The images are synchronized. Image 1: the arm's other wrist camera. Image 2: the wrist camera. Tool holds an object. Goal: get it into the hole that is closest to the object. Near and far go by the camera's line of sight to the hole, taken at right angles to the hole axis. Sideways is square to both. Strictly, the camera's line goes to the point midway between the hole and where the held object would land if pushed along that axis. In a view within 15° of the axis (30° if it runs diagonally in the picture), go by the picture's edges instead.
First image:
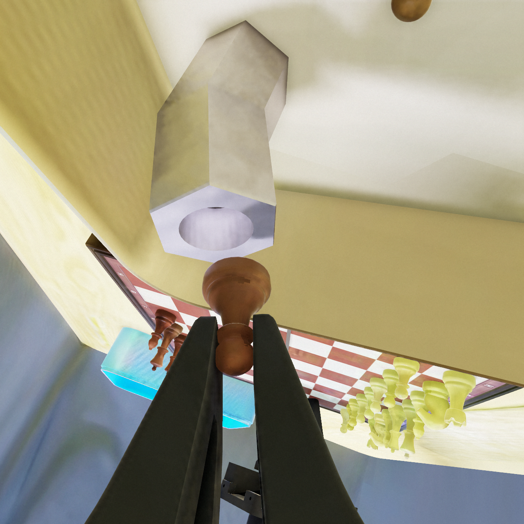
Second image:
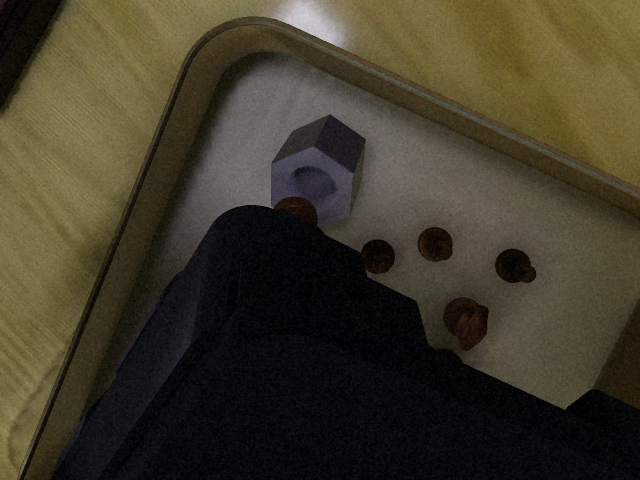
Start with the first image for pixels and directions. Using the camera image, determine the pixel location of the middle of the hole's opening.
[216, 230]
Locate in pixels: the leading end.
[236, 279]
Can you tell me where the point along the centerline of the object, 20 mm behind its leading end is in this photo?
[236, 371]
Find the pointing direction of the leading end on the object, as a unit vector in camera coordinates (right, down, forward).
[-0.04, -0.70, 0.71]
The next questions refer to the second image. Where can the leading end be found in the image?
[294, 215]
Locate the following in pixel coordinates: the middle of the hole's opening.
[310, 190]
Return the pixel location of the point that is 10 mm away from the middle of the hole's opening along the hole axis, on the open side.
[304, 204]
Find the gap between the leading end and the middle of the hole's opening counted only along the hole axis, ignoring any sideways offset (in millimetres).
11.6 mm
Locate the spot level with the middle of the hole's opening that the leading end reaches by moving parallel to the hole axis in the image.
[302, 198]
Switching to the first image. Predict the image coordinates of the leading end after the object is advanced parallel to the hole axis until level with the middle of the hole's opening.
[234, 231]
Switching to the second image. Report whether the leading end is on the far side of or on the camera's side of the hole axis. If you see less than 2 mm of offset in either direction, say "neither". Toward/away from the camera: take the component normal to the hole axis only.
Far side
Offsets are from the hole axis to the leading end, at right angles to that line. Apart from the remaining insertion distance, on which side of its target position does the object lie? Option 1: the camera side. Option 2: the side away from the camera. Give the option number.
2
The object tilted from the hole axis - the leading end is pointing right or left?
Left
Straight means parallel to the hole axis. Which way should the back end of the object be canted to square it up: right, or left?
It should be canted left.
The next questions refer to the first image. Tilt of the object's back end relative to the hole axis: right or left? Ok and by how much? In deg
Left, 3°
